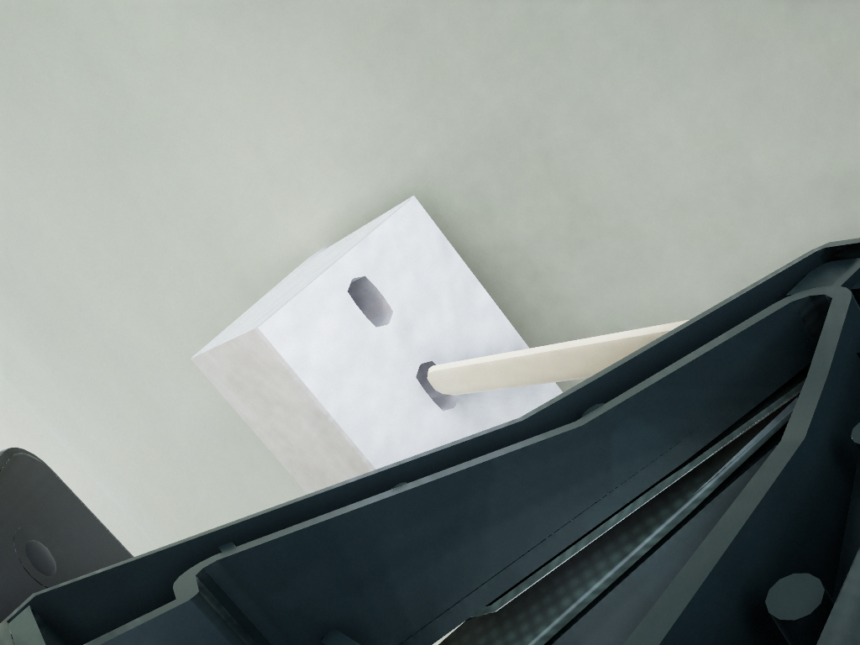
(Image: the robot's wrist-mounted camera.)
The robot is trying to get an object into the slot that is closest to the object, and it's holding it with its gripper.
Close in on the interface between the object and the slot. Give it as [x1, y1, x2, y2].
[340, 260, 560, 480]
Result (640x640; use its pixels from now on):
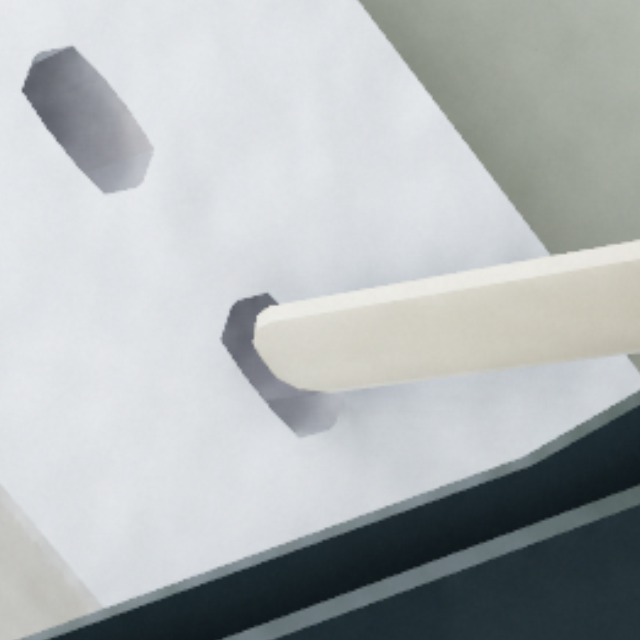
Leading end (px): (266, 355)
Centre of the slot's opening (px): (284, 365)
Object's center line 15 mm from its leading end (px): (453, 325)
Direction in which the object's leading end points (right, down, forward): [-0.61, 0.15, 0.77]
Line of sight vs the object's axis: 39°
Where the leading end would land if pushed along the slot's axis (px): (252, 357)
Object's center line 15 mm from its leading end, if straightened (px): (406, 333)
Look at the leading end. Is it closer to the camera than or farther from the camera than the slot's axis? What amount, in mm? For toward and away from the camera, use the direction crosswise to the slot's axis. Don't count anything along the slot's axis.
2 mm closer
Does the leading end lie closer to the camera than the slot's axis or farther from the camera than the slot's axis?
Closer
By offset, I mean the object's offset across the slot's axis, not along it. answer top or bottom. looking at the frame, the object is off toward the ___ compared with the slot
top
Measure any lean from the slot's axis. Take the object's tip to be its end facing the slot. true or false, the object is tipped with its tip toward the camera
true
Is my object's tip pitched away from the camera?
No.
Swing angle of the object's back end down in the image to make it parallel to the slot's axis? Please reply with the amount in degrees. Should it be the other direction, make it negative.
0
